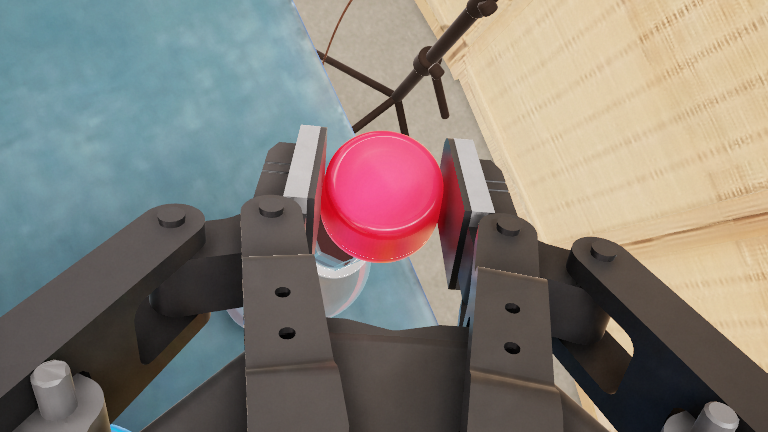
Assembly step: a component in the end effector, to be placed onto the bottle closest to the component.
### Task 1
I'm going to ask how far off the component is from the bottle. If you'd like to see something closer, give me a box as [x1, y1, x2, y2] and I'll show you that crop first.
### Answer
[210, 130, 450, 370]
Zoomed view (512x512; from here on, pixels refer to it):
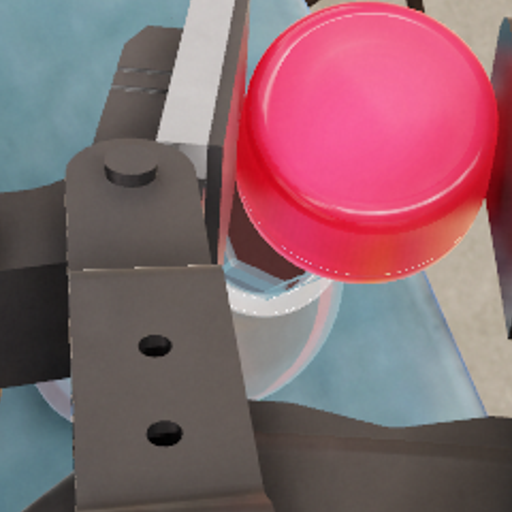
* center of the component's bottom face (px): (361,164)
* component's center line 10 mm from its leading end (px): (368,132)
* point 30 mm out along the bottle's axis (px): (333,177)
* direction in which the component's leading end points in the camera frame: [-0.09, 0.37, 0.92]
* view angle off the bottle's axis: 17°
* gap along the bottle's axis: 62.0 mm
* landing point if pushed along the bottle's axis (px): (254,241)
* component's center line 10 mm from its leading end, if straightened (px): (385,147)
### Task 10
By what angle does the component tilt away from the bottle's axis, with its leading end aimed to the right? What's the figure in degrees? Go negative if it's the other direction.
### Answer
+12
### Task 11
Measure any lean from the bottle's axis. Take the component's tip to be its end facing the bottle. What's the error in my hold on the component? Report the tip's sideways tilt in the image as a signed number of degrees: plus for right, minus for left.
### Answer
12°
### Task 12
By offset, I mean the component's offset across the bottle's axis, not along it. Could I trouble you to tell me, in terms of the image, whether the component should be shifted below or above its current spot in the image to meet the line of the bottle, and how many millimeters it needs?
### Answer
Above, 5.3 mm
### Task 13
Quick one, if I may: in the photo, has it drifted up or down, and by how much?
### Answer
Down, 5.3 mm
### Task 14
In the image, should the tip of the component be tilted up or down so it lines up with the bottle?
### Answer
up
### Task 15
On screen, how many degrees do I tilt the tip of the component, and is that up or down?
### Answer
10°, up
